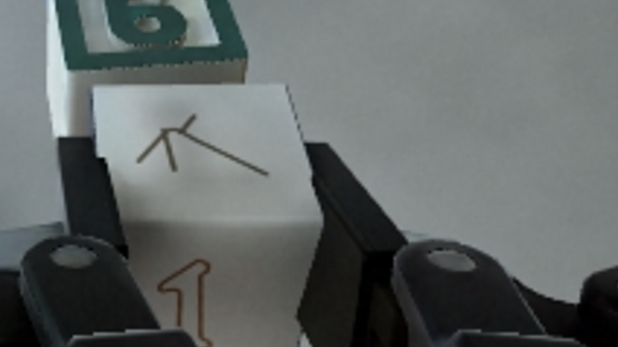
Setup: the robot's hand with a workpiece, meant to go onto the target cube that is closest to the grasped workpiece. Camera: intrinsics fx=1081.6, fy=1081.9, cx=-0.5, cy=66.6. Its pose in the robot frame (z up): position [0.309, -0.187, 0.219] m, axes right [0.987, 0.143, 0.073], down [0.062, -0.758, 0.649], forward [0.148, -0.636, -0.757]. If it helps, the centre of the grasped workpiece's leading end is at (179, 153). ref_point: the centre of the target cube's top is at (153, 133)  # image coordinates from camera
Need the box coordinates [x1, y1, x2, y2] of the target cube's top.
[64, 58, 251, 201]

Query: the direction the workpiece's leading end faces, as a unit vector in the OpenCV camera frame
[0.00, -0.61, 0.80]

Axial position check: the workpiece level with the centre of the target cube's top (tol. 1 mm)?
no

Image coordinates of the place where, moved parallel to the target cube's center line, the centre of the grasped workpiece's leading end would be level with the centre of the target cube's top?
(172, 129)

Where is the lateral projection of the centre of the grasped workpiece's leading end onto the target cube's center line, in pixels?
(159, 157)

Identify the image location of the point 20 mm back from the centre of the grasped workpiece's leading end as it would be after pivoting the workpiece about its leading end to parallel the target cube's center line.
(205, 248)

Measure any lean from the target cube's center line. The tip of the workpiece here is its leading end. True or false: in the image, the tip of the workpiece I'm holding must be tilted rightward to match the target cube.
False

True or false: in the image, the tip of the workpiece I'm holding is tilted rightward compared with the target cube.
True

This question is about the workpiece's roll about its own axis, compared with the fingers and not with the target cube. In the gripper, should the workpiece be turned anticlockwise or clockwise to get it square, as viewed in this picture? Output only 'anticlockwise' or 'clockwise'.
clockwise

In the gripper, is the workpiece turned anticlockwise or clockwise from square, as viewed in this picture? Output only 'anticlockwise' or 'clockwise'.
anticlockwise

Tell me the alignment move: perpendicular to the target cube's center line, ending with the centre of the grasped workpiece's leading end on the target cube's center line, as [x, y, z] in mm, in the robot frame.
[-3.1, -1.1, 0.0]

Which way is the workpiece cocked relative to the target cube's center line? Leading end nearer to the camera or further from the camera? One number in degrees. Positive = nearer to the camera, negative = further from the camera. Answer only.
-4

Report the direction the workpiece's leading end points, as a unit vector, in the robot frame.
[0.08, -0.05, -1.00]

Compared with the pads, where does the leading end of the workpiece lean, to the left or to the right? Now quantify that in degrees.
0°
